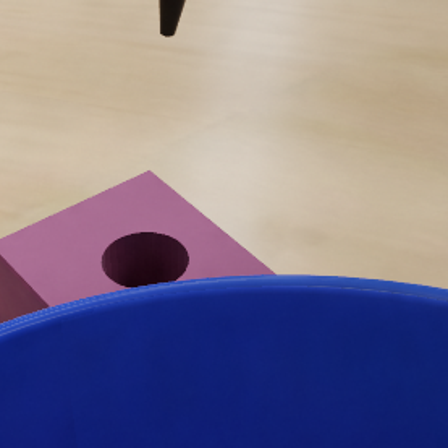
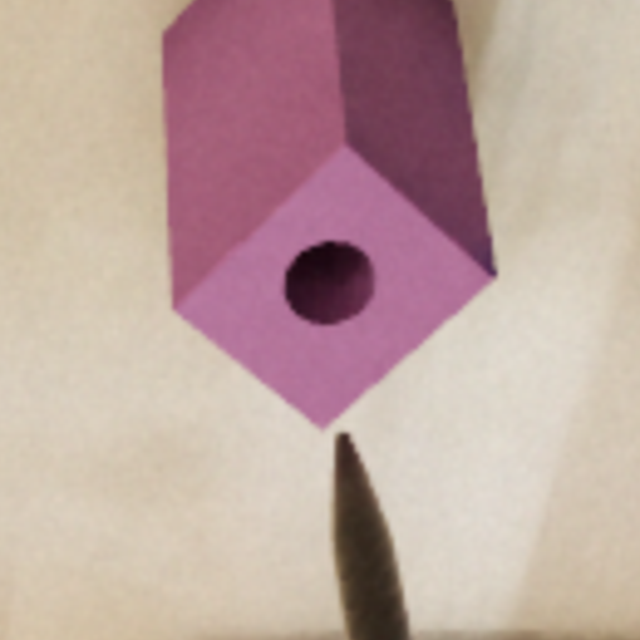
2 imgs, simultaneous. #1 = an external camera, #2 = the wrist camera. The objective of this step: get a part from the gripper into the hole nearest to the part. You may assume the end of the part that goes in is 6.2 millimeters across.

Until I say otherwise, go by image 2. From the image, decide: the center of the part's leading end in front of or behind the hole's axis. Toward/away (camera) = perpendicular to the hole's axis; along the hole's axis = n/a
In front
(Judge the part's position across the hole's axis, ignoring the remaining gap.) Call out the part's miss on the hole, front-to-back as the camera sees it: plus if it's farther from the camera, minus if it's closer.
-3.0 mm
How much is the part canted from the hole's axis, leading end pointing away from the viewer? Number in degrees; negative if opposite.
7
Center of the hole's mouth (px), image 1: (144, 260)
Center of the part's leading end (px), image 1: (167, 32)
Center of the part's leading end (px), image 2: (343, 437)
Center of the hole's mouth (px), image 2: (329, 283)
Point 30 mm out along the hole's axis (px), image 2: (345, 454)
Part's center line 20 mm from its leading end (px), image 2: (361, 542)
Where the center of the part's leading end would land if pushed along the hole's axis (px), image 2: (326, 260)
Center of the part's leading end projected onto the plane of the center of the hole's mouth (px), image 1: (169, 259)
